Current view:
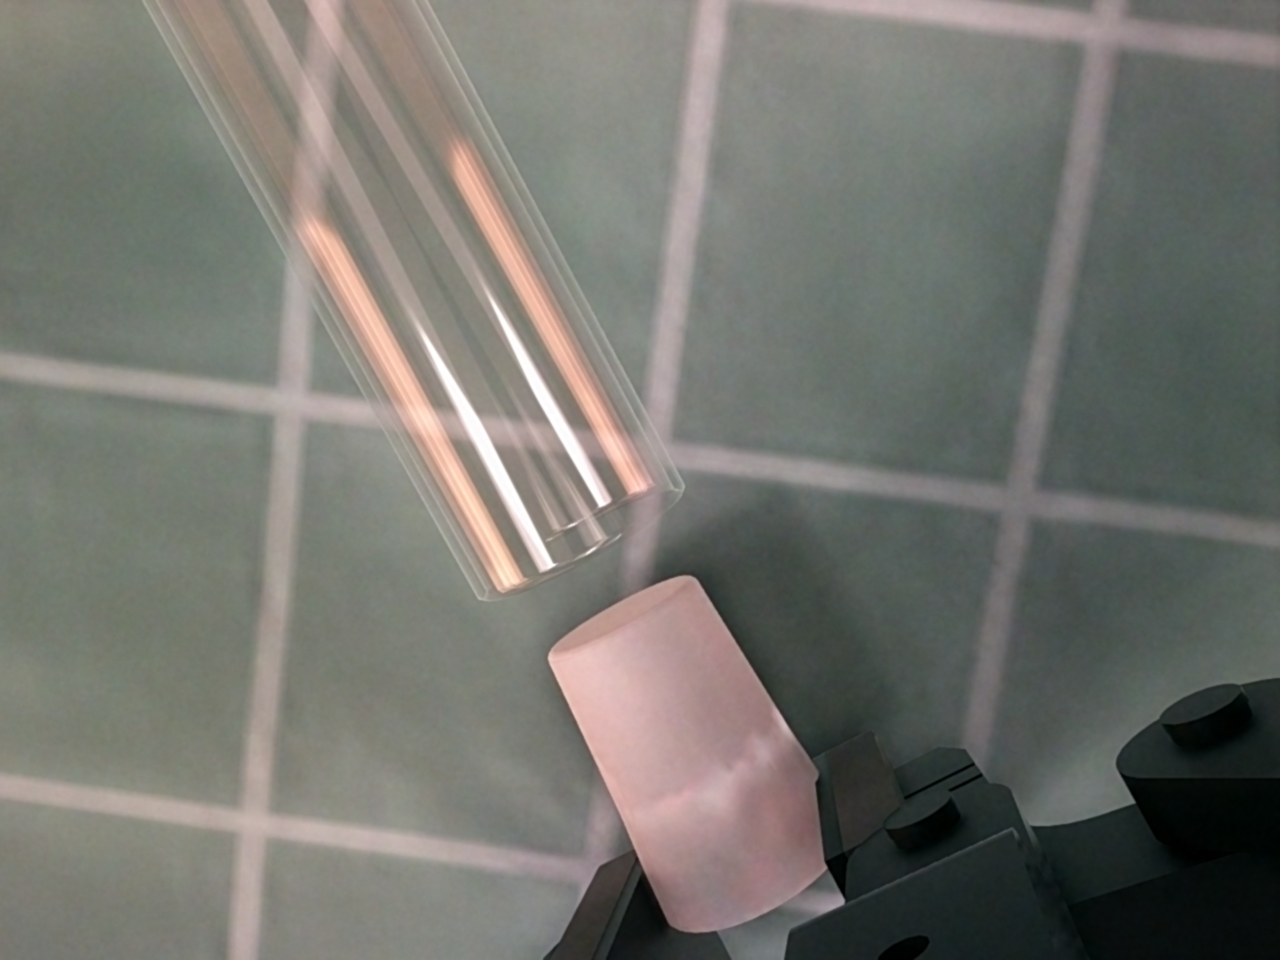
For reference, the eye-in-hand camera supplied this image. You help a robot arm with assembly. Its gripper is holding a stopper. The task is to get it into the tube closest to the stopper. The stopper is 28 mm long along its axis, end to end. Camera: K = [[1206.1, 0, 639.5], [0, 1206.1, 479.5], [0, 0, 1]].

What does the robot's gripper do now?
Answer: Swing the stopper's tail end 4 deg farther from the camera, pivoting on its leading end. Shift the stopper 10.4 mm closer to the camera. Then slide it straight in.
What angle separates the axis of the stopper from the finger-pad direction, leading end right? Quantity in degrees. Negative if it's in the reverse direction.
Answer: 0
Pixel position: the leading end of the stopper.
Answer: [619, 613]
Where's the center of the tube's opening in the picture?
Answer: [582, 542]
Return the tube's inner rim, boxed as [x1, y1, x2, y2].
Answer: [487, 490, 677, 596]
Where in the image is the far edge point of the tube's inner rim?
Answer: [575, 529]
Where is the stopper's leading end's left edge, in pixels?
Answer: [544, 654]
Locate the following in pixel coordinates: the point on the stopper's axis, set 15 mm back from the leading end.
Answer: [694, 751]
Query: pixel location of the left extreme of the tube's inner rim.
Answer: [487, 594]
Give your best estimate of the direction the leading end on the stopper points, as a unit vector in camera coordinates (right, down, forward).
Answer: [-0.47, -0.88, -0.05]
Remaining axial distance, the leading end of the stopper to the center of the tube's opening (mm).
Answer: 9.1 mm
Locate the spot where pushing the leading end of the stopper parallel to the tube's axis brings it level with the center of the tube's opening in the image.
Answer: [573, 528]
